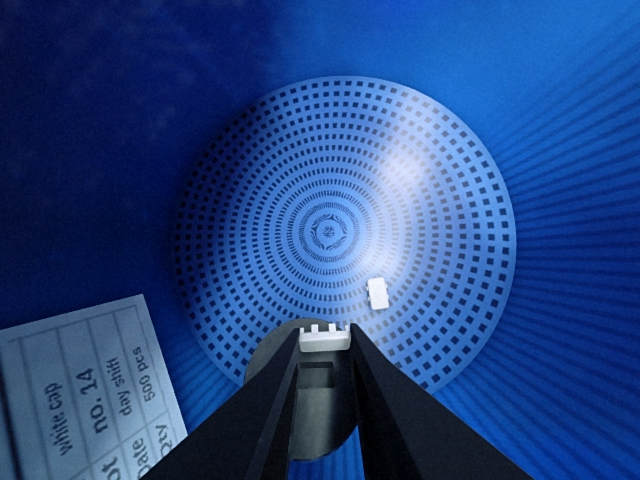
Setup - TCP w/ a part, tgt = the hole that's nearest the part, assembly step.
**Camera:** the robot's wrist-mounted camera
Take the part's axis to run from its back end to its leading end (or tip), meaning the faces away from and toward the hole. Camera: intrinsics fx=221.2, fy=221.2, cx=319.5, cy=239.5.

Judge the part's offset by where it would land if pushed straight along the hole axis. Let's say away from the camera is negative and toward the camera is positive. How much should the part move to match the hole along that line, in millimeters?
+12 mm

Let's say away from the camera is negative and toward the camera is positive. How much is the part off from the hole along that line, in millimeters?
-12 mm

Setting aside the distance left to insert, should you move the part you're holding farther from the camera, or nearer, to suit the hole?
Nearer

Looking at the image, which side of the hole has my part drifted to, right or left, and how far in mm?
Right, 10 mm

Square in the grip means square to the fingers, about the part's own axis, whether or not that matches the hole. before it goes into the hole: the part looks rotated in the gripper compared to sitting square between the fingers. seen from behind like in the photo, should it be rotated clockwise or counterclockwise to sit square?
clockwise
